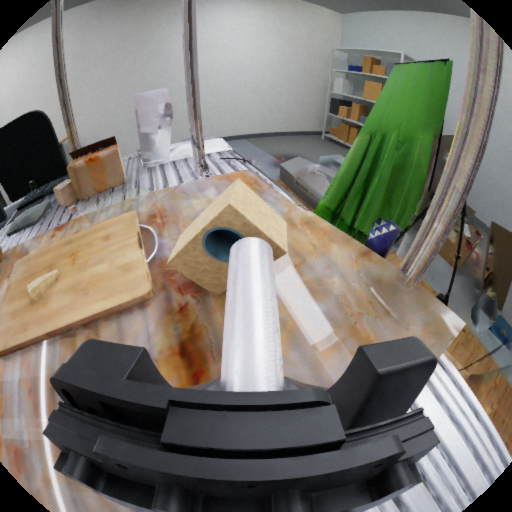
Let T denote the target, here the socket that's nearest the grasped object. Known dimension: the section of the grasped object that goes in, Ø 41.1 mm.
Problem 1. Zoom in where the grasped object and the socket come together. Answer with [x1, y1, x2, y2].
[130, 230, 350, 450]
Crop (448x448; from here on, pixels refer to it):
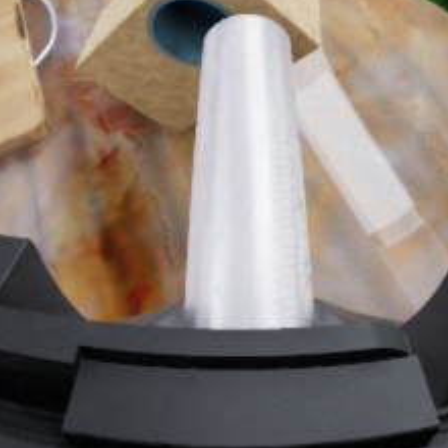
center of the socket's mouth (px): (192, 31)
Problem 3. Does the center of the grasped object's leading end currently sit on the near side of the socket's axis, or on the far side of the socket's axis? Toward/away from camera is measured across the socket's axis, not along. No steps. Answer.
near side
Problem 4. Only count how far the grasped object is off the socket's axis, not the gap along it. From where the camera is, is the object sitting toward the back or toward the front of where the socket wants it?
front
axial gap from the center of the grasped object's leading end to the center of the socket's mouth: 12 mm
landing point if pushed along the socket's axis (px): (249, 29)
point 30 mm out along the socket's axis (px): (181, 75)
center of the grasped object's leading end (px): (247, 46)
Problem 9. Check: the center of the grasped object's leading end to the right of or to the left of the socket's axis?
right
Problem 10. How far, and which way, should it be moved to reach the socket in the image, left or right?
27 mm left
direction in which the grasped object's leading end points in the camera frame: [-0.02, -0.71, 0.71]
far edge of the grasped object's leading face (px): (239, 74)
